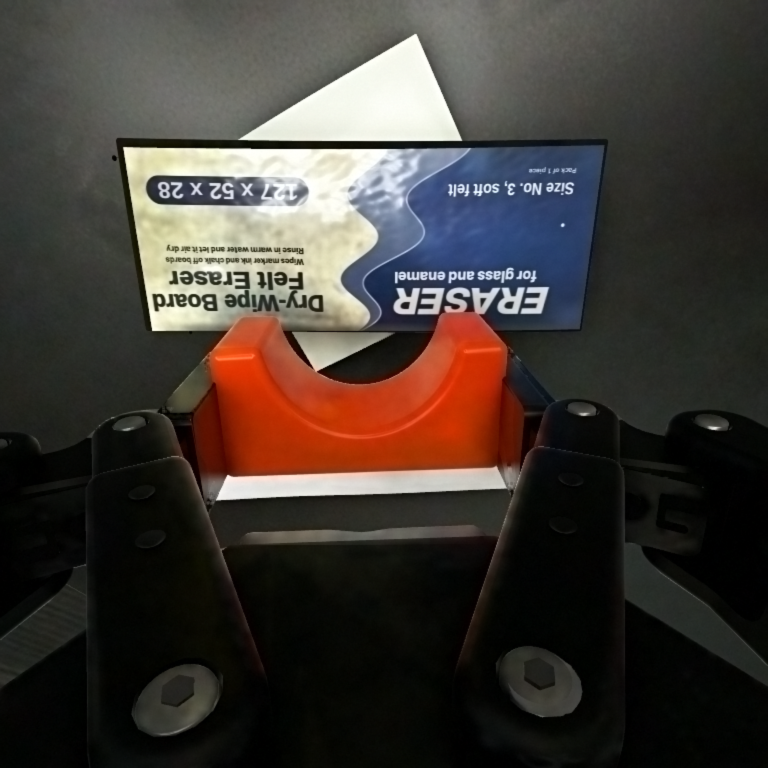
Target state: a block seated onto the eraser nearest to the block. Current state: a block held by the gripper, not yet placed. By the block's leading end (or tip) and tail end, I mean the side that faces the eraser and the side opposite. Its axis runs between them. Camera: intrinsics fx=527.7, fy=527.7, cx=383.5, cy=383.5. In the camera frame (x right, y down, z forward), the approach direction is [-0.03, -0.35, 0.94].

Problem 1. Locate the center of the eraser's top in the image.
[362, 242]
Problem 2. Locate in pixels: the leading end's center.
[361, 367]
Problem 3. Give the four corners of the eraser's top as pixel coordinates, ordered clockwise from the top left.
[109, 138], [608, 140], [581, 332], [141, 334]
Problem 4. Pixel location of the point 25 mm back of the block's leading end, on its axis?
[361, 406]
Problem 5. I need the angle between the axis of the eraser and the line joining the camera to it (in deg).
6°
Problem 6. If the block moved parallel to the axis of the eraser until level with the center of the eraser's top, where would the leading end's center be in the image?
[361, 348]
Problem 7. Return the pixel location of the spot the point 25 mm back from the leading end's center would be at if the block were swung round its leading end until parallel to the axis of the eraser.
[359, 404]
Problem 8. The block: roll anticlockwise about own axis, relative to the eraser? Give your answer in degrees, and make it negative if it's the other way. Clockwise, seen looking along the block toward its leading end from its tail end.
1
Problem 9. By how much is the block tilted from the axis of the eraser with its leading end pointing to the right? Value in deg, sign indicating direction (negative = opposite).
-1
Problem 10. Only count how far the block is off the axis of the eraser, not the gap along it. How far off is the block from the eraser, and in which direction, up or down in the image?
30.0 mm down
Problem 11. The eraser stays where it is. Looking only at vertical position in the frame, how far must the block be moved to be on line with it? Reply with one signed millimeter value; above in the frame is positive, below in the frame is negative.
+30.0 mm
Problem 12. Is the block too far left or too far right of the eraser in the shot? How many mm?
Left, 0.6 mm
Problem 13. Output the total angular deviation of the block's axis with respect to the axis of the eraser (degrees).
1°
